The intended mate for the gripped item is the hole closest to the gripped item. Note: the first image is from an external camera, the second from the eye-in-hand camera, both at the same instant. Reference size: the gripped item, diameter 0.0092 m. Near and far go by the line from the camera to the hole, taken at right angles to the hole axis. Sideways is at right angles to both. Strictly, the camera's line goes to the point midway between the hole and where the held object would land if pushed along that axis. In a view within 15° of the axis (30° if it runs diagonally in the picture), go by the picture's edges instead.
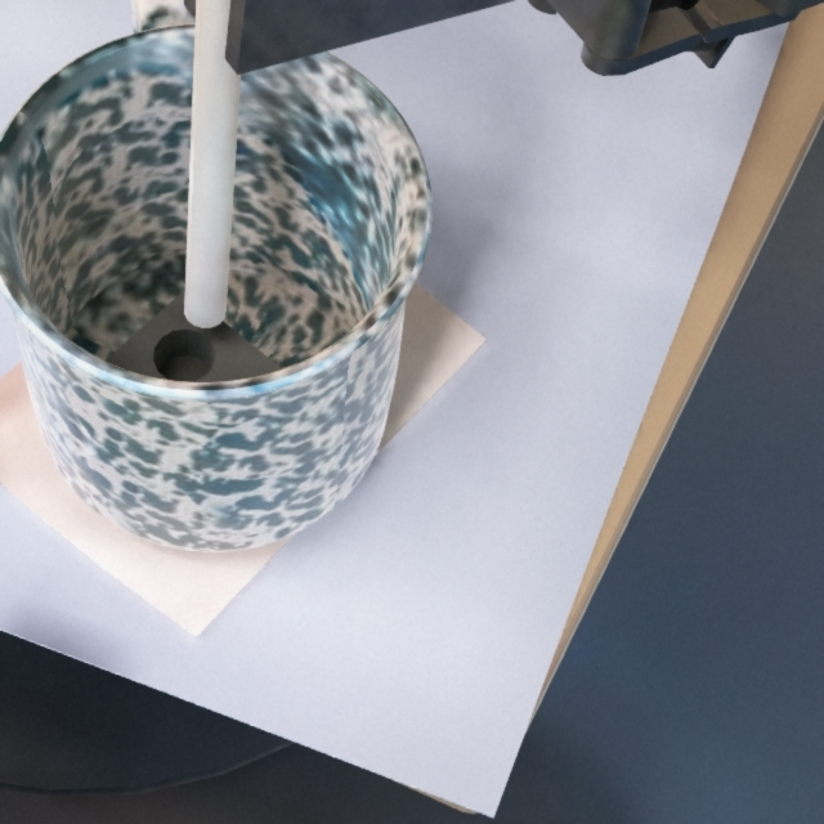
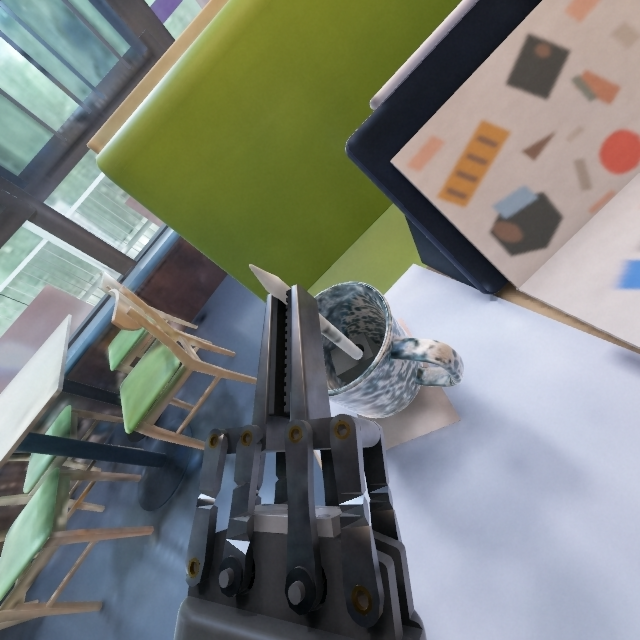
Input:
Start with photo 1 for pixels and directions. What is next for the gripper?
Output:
Swing the gripped item's tail end 3 degrees left and 6 degrees closer to the camera, pivoting on its leading end. Shift the gripped item 4.9 mm left and 6.6 mm closer to the camera. Then guide it straight in.
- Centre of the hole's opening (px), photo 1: (184, 355)
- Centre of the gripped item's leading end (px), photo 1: (204, 317)
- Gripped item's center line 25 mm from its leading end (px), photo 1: (208, 244)
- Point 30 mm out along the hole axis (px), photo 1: (180, 283)
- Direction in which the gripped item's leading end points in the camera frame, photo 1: [-0.10, 0.57, 0.81]
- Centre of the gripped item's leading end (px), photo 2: (358, 355)
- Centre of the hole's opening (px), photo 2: (357, 350)
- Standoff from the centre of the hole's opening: 5.1 mm
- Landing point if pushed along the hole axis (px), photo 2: (361, 357)
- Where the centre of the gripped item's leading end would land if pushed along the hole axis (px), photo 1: (205, 329)
